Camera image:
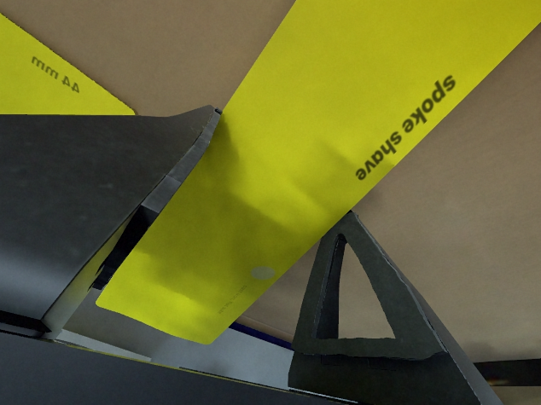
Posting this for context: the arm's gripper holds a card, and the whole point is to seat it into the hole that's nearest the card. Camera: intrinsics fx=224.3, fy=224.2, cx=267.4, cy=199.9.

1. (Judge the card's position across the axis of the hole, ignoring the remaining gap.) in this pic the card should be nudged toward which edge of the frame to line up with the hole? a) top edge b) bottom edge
a

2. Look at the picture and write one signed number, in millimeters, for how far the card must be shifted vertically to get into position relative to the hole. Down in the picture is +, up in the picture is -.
-1.2 mm

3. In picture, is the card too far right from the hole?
Yes

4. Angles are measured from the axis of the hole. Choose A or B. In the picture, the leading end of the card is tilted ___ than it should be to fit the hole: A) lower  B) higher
A

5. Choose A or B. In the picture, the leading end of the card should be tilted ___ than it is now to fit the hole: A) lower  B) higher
B

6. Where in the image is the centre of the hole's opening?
x=91, y=350

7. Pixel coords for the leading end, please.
x=156, y=327

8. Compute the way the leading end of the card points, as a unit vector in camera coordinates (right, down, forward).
[-0.62, 0.72, 0.30]

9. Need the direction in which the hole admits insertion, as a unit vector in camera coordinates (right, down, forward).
[-0.68, 0.47, 0.56]

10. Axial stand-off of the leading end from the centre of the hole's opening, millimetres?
Can't tell exactly from nearly end-on: probably 129 to 163 mm. A look from the side would settle it.

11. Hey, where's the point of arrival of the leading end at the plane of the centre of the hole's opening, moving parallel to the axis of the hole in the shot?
x=92, y=352
